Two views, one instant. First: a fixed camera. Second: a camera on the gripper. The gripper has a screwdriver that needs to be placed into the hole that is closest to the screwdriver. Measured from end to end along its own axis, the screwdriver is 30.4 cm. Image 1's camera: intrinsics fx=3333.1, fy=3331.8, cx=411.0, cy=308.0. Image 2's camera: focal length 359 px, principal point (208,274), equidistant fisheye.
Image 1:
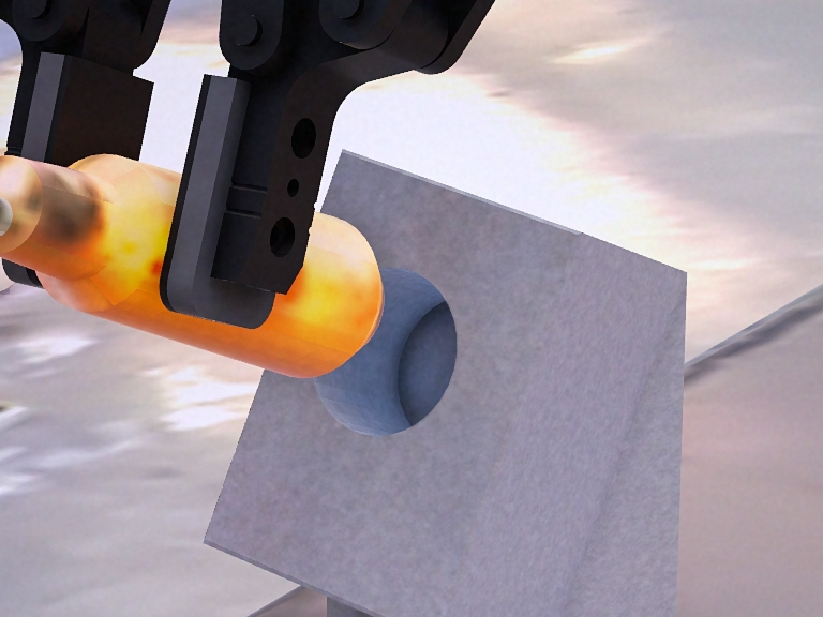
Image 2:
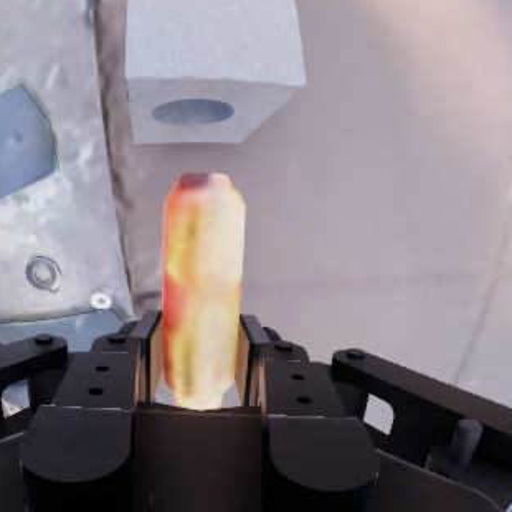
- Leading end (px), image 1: (341,304)
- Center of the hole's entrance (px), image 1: (383,351)
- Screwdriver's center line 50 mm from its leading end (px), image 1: (175,259)
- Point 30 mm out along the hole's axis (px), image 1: (303,329)
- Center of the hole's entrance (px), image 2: (192,113)
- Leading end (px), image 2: (205,176)
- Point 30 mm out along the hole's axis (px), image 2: (195,193)
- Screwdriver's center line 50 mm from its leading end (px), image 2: (199,320)
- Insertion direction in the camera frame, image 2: [-0.04, -0.99, -0.12]
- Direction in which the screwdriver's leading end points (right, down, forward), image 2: [0.04, -0.99, -0.12]
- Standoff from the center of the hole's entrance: 25.0 mm
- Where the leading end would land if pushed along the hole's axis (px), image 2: (203,108)
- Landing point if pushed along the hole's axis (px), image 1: (407,323)
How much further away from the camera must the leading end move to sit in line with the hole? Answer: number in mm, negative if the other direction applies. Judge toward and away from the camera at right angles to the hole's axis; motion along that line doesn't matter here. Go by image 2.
+5.8
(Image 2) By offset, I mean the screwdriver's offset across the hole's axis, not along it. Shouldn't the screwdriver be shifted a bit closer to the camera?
No
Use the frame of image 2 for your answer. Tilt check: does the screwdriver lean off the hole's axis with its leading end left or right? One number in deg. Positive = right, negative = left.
+4
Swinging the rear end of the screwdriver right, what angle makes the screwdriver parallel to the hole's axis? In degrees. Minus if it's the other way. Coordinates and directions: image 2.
+4
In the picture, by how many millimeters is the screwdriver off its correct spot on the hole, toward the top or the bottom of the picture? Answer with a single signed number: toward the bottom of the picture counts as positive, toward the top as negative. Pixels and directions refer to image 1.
-6.0 mm
